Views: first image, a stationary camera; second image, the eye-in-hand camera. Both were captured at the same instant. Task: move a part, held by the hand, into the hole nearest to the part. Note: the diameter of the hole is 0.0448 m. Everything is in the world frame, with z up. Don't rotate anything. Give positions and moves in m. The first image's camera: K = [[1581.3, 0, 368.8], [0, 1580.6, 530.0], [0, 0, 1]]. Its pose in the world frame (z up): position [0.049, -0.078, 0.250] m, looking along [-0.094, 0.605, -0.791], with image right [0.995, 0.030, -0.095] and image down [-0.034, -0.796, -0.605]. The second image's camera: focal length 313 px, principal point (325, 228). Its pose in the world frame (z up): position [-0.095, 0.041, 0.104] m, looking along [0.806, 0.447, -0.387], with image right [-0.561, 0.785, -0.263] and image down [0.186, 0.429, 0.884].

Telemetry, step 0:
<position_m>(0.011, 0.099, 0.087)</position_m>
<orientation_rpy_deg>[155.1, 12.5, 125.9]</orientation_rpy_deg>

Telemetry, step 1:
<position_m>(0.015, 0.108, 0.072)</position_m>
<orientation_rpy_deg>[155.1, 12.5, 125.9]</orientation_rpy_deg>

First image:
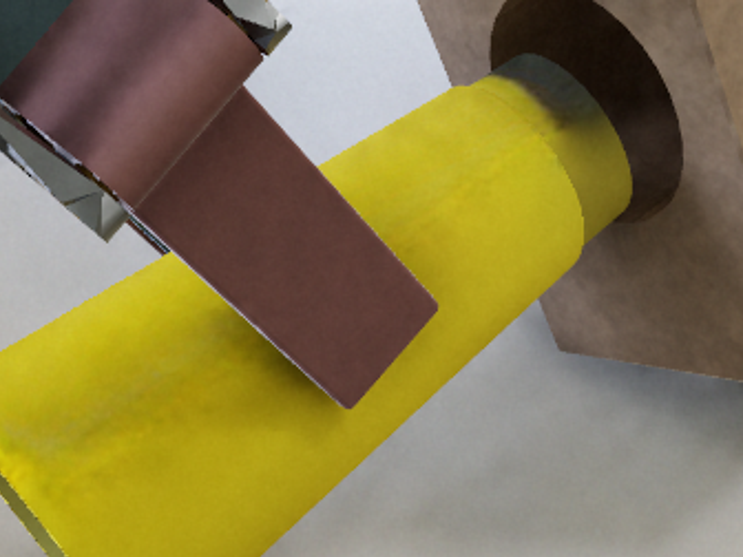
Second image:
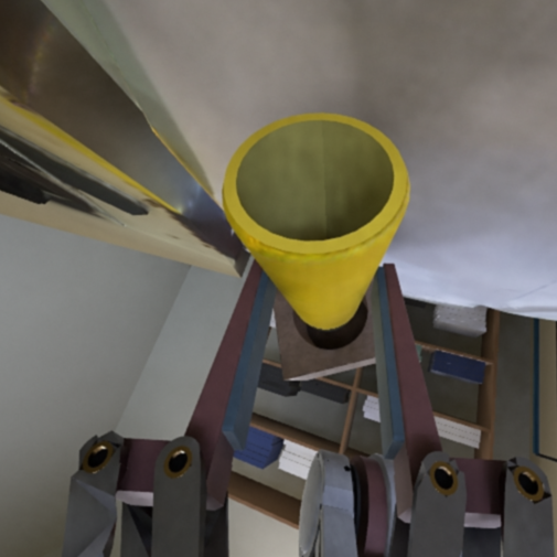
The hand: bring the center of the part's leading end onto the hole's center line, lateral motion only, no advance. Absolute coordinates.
(0.014, 0.109, 0.074)
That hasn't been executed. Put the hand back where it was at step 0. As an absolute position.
(0.011, 0.099, 0.087)
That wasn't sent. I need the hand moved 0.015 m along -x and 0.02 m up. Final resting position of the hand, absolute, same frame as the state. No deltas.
(0.000, 0.108, 0.092)
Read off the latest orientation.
[155.1, 12.5, 125.9]
